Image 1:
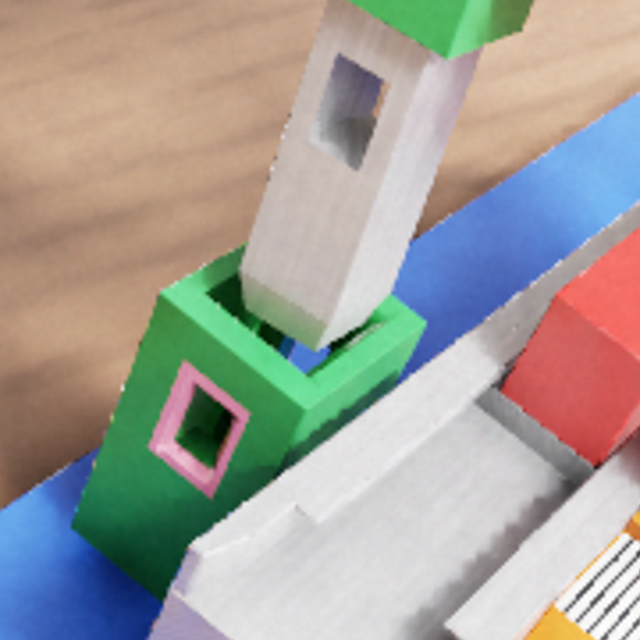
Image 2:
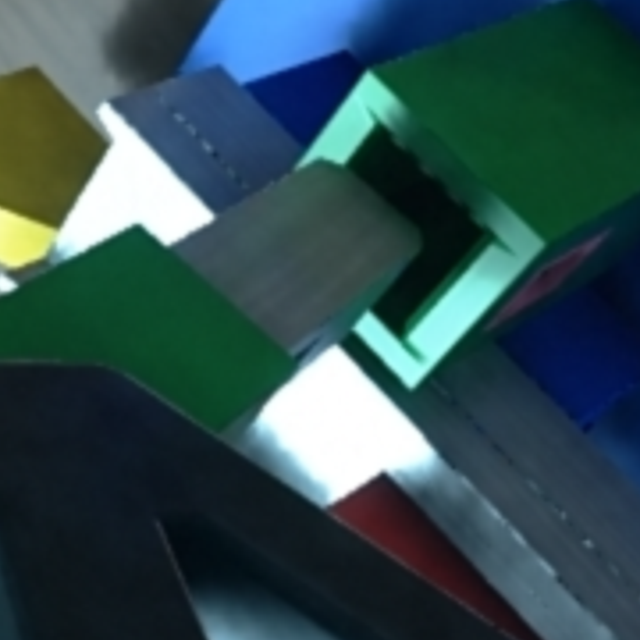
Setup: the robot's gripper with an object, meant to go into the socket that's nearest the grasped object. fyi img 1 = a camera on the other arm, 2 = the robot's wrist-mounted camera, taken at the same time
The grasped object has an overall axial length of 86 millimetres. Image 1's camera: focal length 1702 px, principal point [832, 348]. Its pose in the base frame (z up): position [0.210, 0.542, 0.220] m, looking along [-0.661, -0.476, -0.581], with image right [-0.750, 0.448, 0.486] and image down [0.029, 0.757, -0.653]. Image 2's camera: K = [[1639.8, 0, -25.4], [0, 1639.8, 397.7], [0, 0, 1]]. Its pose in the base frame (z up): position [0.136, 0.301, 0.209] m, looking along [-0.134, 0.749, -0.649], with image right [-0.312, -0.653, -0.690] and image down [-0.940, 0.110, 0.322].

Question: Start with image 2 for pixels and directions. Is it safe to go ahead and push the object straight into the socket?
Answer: No. Swing the object's back end 4.4 degrees toward the top of the picture and 10.3 degrees away from the viewer, pivoting on its leading end. Move the object 2 mm toward the bottom of the picture and 3 mm toward the viewer. Then guide it straight in.
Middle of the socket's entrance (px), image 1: [299, 307]
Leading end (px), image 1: [303, 317]
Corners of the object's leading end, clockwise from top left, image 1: [239, 309], [293, 280], [365, 325], [314, 356]
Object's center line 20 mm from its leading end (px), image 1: [349, 188]
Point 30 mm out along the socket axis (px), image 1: [375, 141]
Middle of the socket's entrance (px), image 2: [390, 234]
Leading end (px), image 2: [352, 234]
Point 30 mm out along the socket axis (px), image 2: [222, 315]
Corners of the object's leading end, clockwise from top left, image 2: [343, 158], [427, 230], [361, 308], [281, 238]
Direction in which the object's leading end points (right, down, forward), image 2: [0.54, -0.33, 0.77]
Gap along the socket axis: 2 mm
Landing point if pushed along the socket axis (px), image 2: [361, 230]
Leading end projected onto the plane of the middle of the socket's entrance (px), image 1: [299, 326]
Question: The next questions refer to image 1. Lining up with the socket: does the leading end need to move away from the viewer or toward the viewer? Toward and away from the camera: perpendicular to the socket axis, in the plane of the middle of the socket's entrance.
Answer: Away
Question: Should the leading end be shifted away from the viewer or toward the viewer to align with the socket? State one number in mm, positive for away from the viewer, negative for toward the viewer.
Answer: 3
